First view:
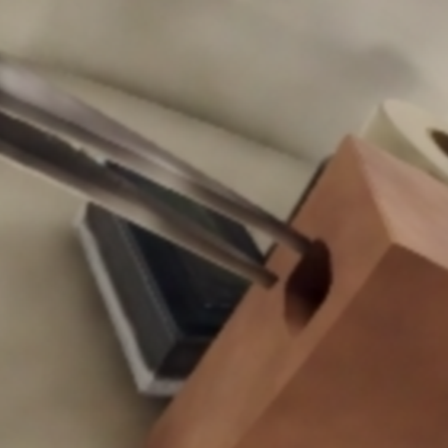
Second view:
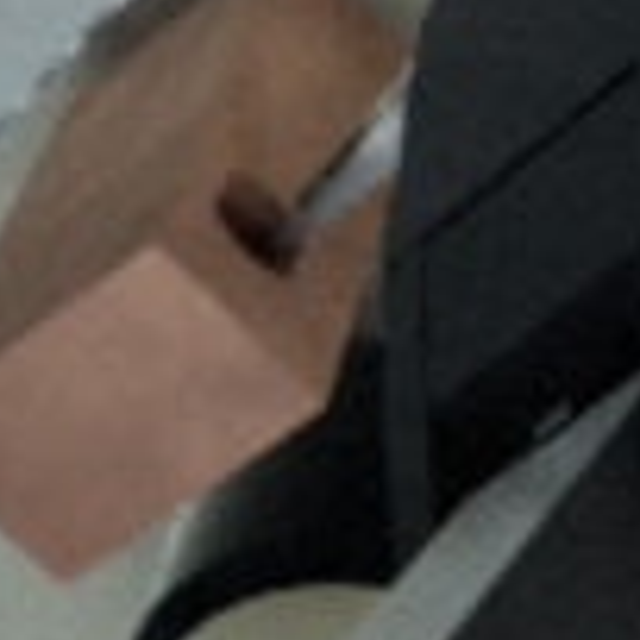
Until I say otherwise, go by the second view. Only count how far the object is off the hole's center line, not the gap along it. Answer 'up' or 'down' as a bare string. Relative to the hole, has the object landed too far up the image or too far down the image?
down

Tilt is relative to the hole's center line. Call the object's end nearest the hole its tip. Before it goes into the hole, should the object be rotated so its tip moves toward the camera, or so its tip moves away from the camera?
It should be rotated so its tip moves toward the camera.

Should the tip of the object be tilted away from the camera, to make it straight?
No
